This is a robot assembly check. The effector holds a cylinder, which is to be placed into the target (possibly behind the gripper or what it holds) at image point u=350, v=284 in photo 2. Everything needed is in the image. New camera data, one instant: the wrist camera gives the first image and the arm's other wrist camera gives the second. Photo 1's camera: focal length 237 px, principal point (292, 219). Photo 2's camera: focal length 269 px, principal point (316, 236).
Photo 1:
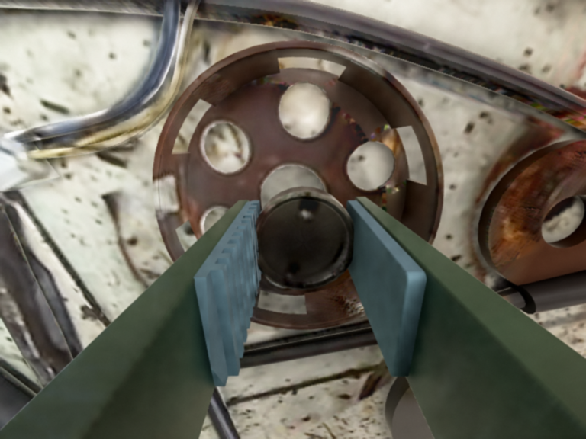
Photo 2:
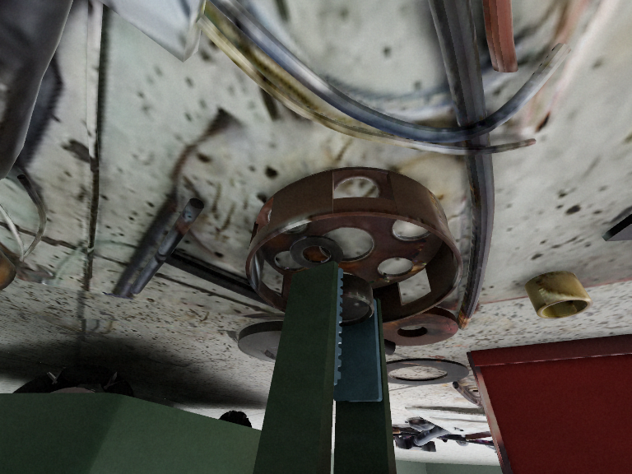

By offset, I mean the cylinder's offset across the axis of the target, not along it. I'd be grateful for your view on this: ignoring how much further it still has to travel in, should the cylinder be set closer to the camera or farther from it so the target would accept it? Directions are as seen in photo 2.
closer
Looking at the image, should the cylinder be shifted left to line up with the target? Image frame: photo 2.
No
